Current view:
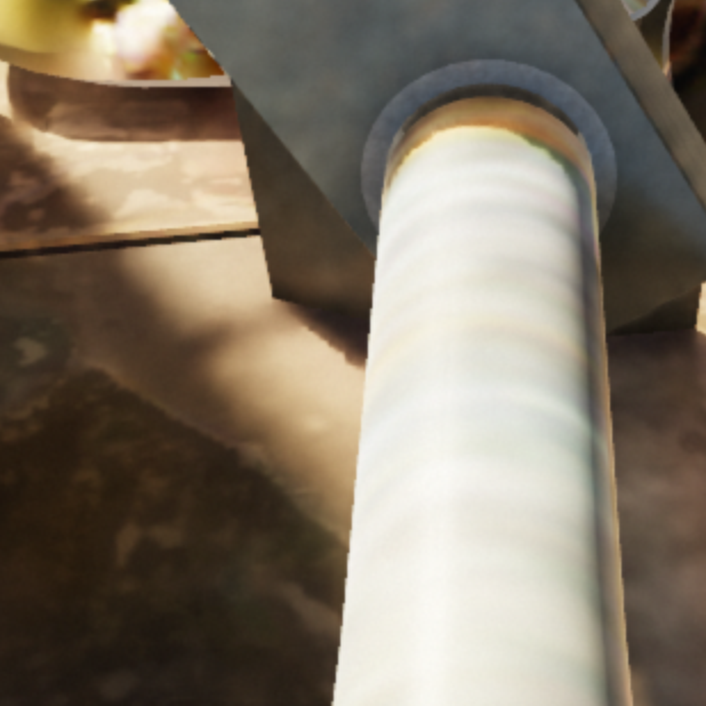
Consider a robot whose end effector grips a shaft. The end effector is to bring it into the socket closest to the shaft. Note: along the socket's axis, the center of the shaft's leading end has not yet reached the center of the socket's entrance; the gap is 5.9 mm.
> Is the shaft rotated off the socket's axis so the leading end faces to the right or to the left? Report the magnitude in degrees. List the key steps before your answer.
Leading end at (489, 189)
50 mm back along its center line: (486, 441)
If it were straight, that would be at (484, 418)
The difference has a component of 2.3 px to the right
At about 9.24 px/mm, that's 2.3 / 9.24 = 0.2 mm
Its back end leans asin(0.2 / 50) = 0° that way
Final answer: 0°
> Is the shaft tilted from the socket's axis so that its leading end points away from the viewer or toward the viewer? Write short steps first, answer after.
Leading end at (489, 189)
50 mm back along its center line: (486, 441)
If it were straight, that would be at (484, 418)
The difference has a component of 23.4 px away from the viewer
At about 7.27 px/mm, that's 23.4 / 7.27 = 3.2 mm
Its back end leans asin(3.2 / 50) = 4° that way, so its leading end points toward the viewer
Final answer: Toward
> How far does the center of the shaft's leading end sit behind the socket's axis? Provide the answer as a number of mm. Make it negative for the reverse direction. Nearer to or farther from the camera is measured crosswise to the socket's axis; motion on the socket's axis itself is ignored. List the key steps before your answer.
Leading end at (489, 189), socket at (489, 182)
Gap along the axis ≈ 5.9 mm
Pushed straight in, it lands at (489, 168)
Its miss has a component of 14.4 px toward the viewer
Scale that way ≈ 6.61 px/mm
Offset = 14.4 / 6.61 = 2.2 mm
Final answer: -2.2
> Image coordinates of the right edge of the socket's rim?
(593, 185)
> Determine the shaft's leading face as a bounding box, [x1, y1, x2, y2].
[385, 93, 594, 275]
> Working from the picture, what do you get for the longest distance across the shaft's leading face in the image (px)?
210 px
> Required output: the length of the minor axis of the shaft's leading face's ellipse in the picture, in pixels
181 px
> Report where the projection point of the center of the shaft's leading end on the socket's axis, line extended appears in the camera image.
(488, 203)
